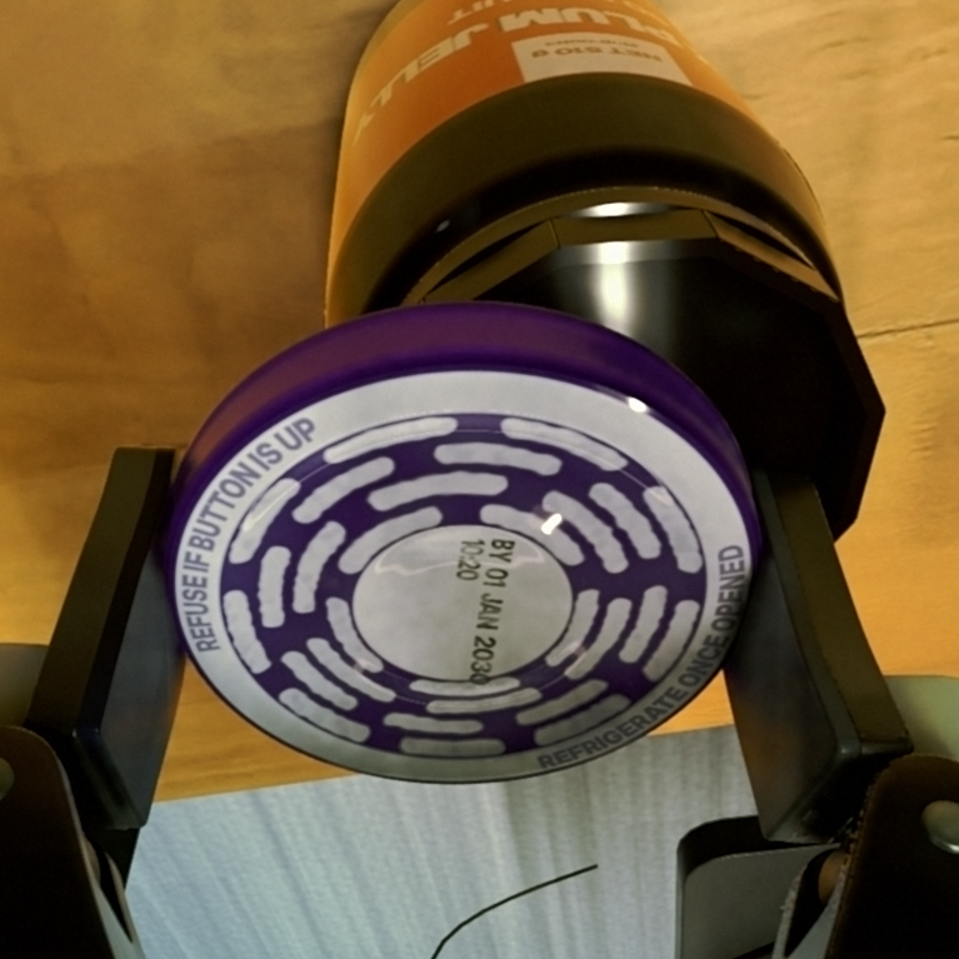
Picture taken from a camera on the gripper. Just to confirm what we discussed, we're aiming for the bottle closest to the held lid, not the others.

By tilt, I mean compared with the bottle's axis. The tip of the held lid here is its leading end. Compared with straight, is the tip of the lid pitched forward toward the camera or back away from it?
The tip is pitched forward toward the camera.

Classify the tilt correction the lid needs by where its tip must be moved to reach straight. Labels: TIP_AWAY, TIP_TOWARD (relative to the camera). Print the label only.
TIP_AWAY

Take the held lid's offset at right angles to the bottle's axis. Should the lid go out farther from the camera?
No

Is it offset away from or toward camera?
Away

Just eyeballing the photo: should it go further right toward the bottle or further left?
It should go further right.
